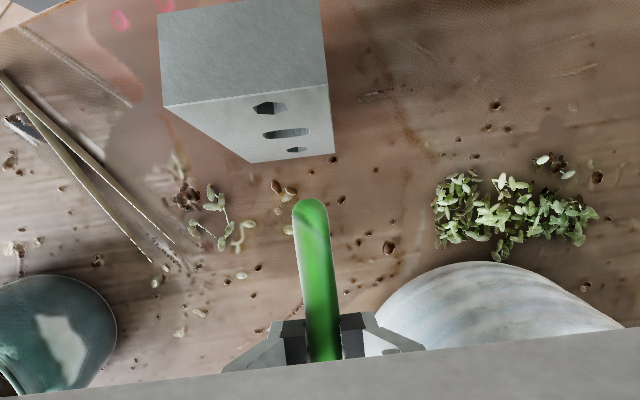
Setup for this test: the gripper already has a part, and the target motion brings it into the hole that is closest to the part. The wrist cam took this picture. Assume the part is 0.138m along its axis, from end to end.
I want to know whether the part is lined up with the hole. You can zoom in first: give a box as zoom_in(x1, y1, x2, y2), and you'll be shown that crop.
zoom_in(170, 70, 460, 360)
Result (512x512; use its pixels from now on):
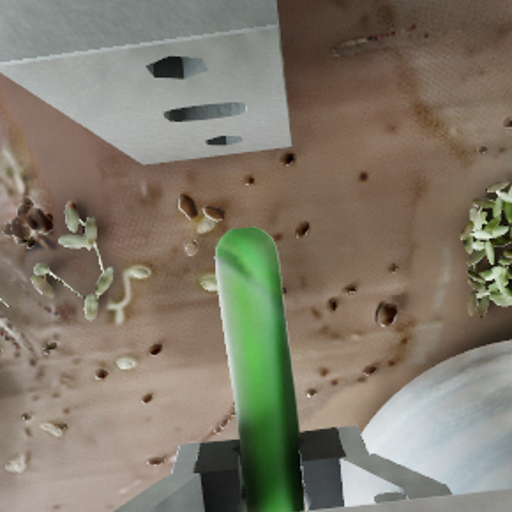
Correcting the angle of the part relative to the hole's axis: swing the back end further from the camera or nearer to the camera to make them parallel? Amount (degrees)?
further, 1 deg
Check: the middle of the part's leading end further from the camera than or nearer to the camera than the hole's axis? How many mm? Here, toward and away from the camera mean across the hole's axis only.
nearer, 5.1 mm
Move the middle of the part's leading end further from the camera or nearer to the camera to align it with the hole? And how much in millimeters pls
further, 5.1 mm
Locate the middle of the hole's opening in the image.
(205, 112)
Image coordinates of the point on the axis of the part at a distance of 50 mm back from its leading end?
(266, 438)
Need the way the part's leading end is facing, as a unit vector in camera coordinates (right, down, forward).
[-0.11, -0.99, 0.09]
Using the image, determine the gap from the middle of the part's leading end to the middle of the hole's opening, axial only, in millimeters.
30.9 mm
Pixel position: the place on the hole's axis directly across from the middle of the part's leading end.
(218, 232)
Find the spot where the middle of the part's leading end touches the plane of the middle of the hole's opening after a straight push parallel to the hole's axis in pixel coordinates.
(230, 104)
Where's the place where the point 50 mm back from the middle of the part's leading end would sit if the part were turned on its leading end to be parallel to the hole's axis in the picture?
(265, 438)
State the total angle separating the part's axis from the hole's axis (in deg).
1 deg
